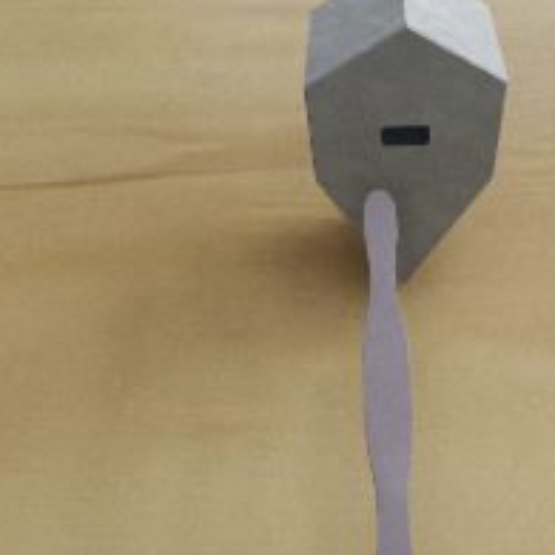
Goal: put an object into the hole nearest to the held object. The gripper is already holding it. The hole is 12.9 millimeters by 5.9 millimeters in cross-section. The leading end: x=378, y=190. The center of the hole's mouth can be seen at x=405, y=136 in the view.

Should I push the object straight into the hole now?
No. Move the object 7.7 mm to the right and 4.0 mm nearer to the camera. Then push it straight in.
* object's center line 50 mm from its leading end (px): x=385, y=350
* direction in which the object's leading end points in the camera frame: [-0.04, -0.80, 0.60]
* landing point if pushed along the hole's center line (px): x=377, y=150
